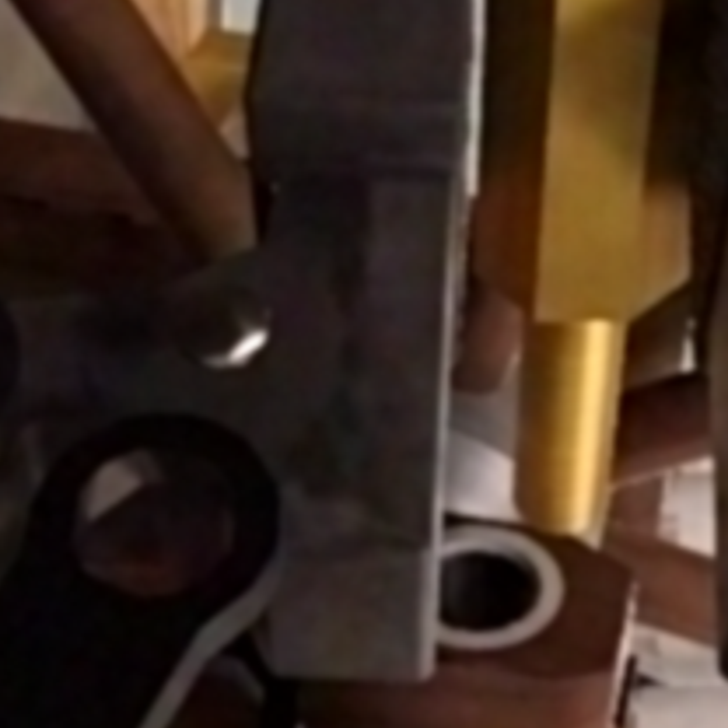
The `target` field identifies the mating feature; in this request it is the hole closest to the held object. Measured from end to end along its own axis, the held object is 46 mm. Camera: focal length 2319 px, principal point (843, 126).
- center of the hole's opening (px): (477, 586)
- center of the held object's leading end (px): (557, 505)
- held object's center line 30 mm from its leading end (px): (594, 91)
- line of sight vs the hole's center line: 45°
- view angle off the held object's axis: 37°
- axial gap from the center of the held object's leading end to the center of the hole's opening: 4.4 mm
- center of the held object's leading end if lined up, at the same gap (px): (480, 525)
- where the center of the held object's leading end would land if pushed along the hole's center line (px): (553, 566)
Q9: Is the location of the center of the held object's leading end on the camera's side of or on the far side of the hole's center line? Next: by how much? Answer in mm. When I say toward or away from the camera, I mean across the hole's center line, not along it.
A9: far side, 1.8 mm
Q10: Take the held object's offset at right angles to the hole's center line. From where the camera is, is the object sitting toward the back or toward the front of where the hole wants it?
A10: back
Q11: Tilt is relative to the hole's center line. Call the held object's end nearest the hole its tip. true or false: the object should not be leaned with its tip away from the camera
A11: true
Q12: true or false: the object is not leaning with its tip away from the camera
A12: false
